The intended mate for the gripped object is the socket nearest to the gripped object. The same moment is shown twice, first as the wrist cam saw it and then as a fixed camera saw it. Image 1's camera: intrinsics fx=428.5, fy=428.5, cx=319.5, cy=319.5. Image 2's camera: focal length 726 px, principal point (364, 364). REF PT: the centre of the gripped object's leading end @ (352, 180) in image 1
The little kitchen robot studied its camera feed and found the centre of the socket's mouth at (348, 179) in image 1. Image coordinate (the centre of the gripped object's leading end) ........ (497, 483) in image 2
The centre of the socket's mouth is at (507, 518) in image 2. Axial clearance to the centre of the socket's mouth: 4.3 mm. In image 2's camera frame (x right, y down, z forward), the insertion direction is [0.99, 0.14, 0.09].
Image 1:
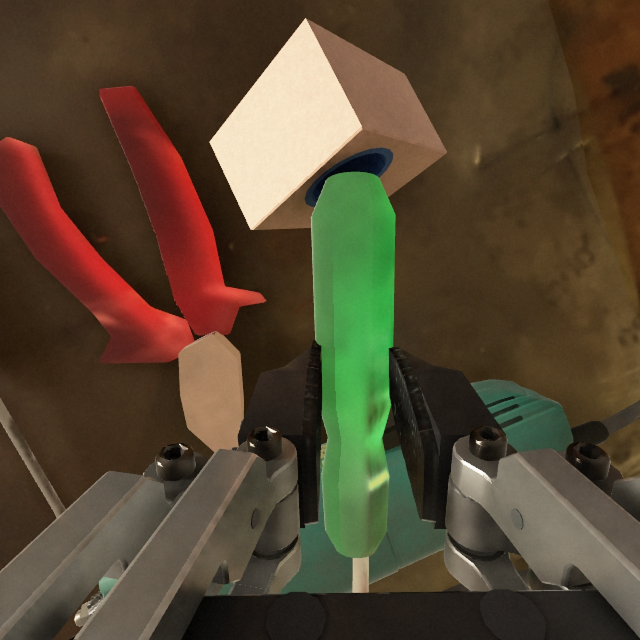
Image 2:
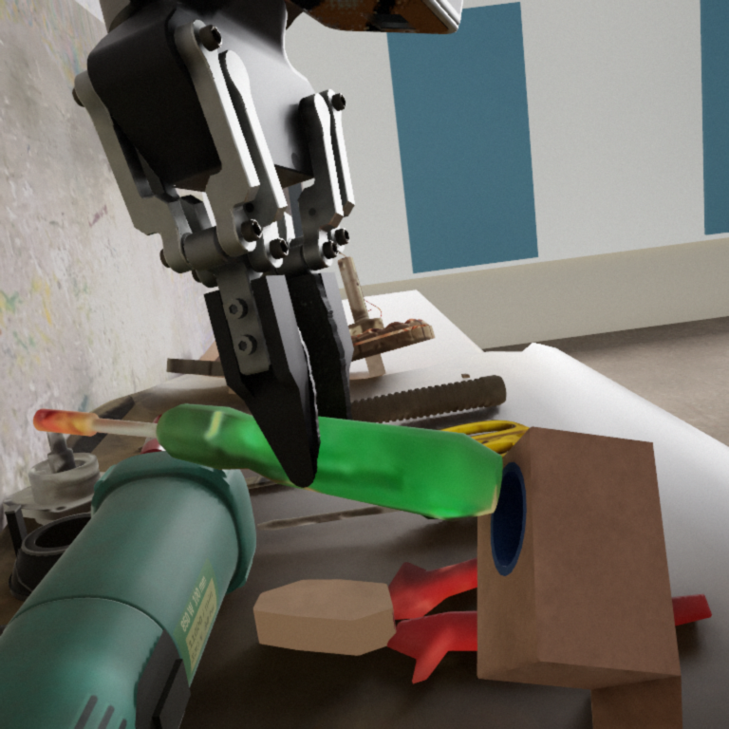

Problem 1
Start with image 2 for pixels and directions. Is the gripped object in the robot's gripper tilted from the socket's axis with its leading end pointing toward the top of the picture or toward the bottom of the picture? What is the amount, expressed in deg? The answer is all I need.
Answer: 2 deg down
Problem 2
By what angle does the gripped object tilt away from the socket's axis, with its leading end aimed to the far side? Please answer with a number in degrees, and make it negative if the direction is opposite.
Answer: -26
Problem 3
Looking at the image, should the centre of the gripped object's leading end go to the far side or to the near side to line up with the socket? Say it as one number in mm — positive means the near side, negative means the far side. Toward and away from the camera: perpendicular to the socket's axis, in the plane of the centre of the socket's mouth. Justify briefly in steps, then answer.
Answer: Image 2: leading end at (497, 483), socket at (507, 518)
Image 1: leading end at (352, 180), socket at (348, 179)
Let g be the gap along the axis, d the offset away from image 2's camera, and s the offset downward in image 2
s ≈ -9.0 mm
In image 2 it looks 3.4 mm out along the axis: 0.95 g + 0.3 d + 0.01 s = 3.4
In image 1 it looks 0.9 mm across the axis (right is positive): -0.99 d + 0.14 s = 0.9
Solving: g = 4.4 mm, d = -2.2 mm
So: -2.2
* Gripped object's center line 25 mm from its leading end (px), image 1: (353, 264)
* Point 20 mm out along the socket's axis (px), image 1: (376, 234)
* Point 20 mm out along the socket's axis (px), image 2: (436, 509)
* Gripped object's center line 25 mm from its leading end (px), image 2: (410, 470)
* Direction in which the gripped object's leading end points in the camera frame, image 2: [0.93, 0.10, -0.35]
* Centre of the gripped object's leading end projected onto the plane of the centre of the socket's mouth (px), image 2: (512, 485)
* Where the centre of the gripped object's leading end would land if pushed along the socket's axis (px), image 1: (346, 168)
